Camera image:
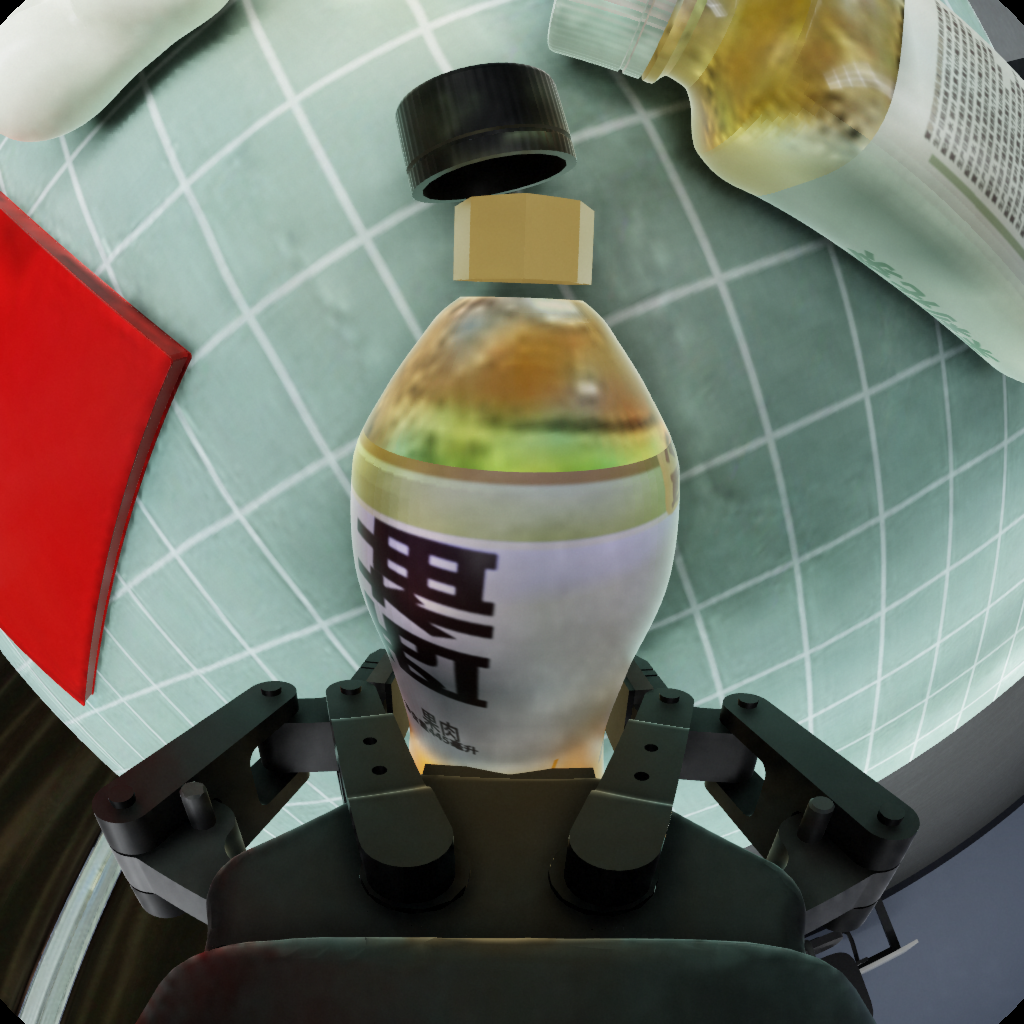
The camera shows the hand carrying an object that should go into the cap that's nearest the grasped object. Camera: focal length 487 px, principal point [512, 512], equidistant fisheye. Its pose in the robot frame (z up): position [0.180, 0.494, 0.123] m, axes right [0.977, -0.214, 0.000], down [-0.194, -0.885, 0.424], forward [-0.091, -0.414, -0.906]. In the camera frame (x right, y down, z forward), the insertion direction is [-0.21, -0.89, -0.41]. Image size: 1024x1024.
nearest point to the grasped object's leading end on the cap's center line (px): [502, 211]

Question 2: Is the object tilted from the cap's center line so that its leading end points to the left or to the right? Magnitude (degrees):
right, 14°
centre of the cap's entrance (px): [494, 178]
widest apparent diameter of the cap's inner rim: 146 px
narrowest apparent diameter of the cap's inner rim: 35 px

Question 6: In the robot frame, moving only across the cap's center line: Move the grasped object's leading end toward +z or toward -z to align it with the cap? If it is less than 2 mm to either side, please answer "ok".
ok

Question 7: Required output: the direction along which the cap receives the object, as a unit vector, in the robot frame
[0.00, 1.00, -0.01]
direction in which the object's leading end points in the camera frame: [0.03, -0.90, -0.43]
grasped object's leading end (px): [524, 206]

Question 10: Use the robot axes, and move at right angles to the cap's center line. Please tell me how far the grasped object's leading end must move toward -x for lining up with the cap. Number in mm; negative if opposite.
4
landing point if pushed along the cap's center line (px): [516, 173]
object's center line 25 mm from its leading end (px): [520, 336]
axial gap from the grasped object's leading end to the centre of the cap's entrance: 7 mm
